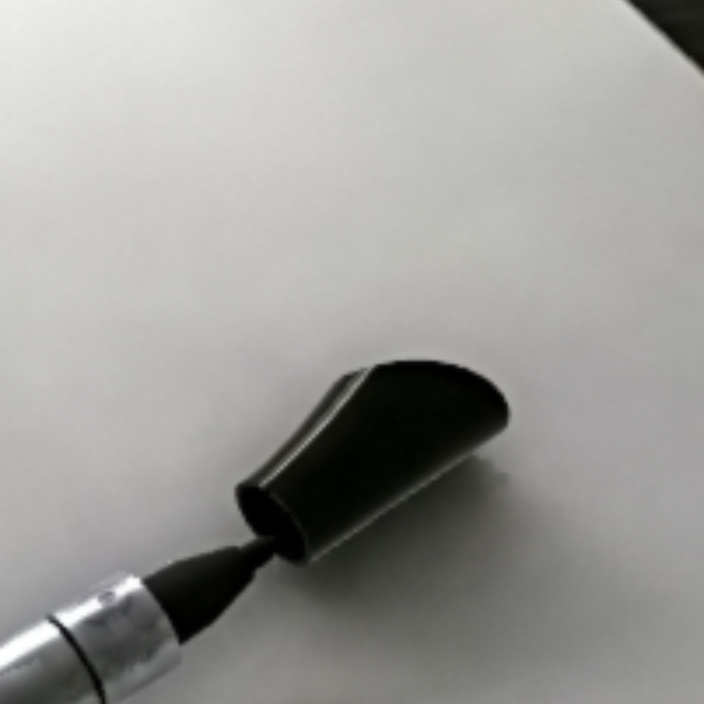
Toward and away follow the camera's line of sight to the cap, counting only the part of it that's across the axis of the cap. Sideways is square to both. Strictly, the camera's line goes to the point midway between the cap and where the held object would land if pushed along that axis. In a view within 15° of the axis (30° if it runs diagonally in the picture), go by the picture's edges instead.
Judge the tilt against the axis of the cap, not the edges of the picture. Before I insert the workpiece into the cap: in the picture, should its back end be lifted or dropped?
Dropped
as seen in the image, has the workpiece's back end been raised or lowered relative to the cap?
it's been raised.
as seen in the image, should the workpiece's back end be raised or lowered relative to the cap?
it should be lowered.
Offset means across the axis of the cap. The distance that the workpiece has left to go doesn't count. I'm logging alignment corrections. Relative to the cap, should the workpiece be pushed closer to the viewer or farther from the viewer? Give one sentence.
It should be pushed farther from the viewer.
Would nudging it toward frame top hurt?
No
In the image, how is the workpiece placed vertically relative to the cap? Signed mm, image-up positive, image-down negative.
-2 mm
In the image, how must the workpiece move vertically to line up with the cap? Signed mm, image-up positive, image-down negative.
+2 mm
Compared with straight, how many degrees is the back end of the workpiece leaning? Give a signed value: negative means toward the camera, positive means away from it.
-5°
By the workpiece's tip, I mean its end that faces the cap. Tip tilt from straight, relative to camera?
5° away from the camera.
